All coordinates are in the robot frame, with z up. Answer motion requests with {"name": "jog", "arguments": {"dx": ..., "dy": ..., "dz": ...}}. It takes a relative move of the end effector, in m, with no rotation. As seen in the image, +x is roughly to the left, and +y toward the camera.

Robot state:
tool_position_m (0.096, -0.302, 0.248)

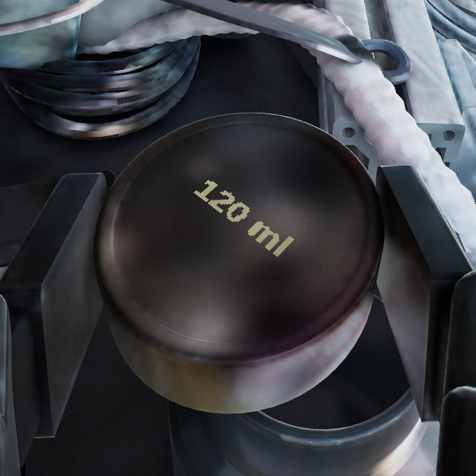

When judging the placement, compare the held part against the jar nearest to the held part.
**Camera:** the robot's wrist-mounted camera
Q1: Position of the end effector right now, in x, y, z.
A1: (0.096, -0.302, 0.248)
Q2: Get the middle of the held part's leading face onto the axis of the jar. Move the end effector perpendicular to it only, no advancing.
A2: {"name": "jog", "arguments": {"dx": -0.015, "dy": 0.001, "dz": 0.000}}
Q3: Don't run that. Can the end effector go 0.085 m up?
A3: {"name": "jog", "arguments": {"dx": 0.000, "dy": 0.000, "dz": 0.085}}
